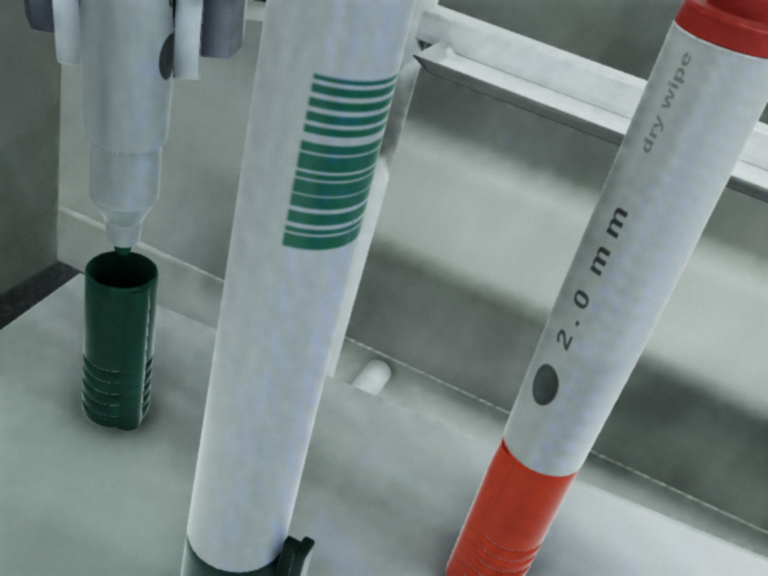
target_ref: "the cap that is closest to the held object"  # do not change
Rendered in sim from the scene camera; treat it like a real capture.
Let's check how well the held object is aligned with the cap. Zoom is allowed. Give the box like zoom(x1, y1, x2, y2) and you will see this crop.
zoom(50, 120, 220, 290)
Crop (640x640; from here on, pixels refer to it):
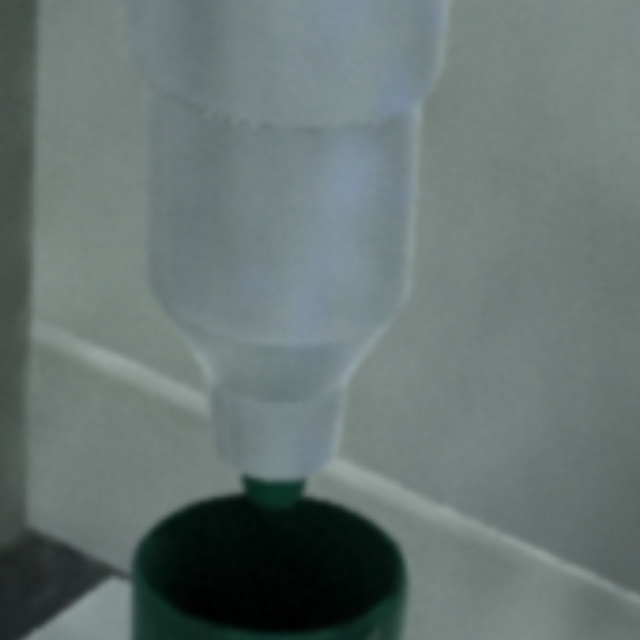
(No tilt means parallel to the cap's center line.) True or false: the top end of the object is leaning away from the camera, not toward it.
False
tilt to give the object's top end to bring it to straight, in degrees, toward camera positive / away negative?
-3.1°
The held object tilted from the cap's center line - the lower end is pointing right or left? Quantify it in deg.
right, 1.7 degrees
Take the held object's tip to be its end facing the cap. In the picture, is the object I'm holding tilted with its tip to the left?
No
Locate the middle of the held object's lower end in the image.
[273, 502]
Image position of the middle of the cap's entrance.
[273, 564]
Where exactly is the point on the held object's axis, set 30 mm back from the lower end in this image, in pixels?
[288, 54]
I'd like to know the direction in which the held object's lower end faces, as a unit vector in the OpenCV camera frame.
[-0.22, 0.77, 0.60]
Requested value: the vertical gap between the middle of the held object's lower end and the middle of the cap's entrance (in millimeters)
4.9 mm
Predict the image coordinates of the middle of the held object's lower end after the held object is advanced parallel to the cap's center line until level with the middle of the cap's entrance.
[268, 569]
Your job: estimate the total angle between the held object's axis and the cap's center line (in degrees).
3.6 degrees
